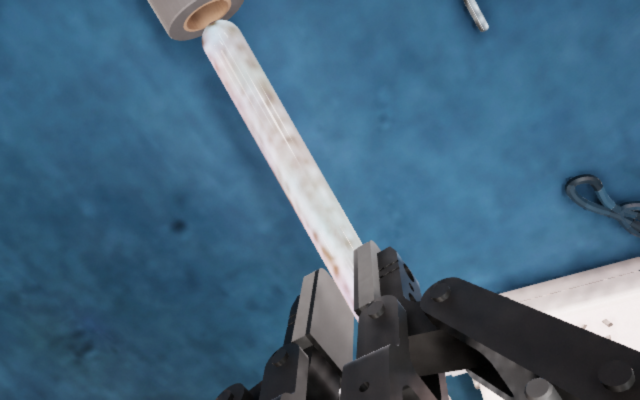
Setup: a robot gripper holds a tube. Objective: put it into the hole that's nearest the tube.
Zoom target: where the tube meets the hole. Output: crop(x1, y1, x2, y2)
crop(90, 0, 310, 220)
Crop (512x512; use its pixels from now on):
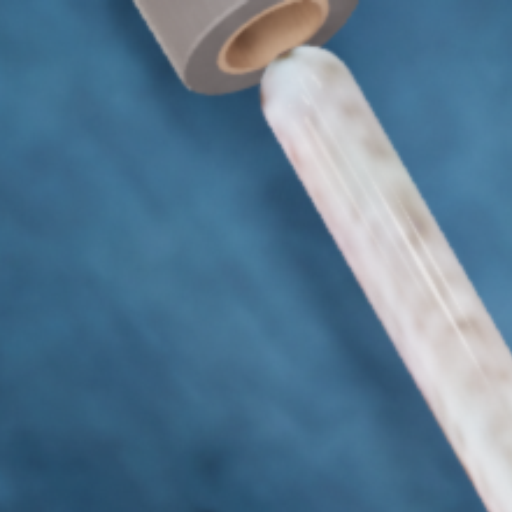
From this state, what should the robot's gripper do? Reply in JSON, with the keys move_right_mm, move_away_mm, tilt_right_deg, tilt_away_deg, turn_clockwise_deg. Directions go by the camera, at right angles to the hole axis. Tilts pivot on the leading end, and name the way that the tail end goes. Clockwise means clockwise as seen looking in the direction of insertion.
{"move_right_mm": 0.1, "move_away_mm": -2.8, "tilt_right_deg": 1, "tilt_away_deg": 4, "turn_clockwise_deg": 0}
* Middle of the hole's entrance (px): (273, 35)
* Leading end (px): (285, 55)
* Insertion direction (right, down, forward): [-0.52, -0.86, -0.02]
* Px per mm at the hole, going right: 6.4
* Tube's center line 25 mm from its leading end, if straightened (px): (367, 191)
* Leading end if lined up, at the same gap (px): (282, 50)
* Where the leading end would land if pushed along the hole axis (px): (277, 41)
